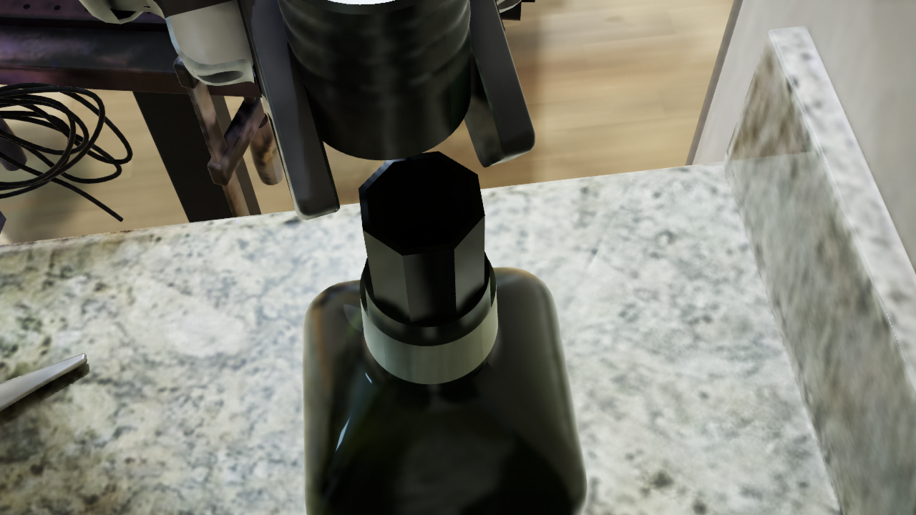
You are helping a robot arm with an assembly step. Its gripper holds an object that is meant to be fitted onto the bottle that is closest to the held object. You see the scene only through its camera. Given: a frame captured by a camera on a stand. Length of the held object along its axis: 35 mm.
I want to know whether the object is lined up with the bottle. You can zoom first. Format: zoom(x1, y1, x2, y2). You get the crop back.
zoom(140, 0, 580, 440)
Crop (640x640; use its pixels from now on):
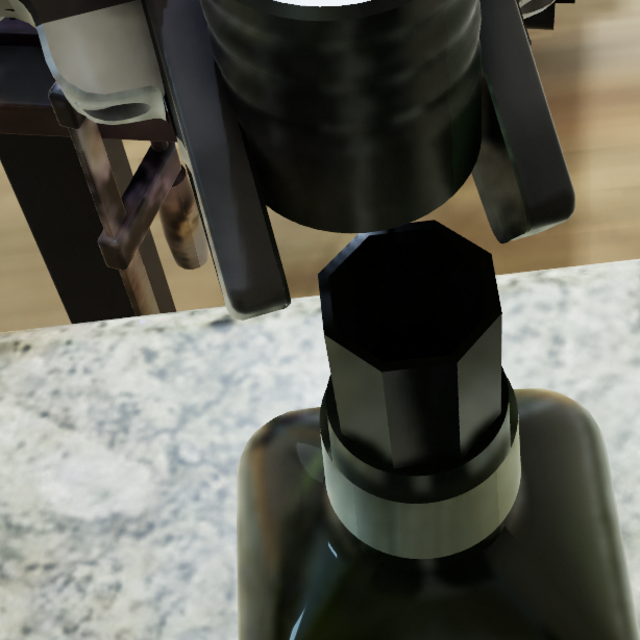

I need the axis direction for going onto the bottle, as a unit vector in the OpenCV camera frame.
[0.02, 0.53, 0.85]

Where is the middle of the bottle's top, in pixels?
[408, 293]

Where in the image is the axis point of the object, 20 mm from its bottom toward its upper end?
[344, 16]

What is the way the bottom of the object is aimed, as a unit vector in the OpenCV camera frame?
[0.02, 0.52, 0.85]

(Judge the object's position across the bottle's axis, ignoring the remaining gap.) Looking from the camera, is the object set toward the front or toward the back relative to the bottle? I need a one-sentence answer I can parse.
It is set toward the back.

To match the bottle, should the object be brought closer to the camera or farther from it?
Closer

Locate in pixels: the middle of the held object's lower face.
[358, 134]

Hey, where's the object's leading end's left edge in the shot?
[234, 146]

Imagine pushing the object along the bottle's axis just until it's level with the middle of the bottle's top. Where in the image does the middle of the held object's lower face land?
[370, 237]
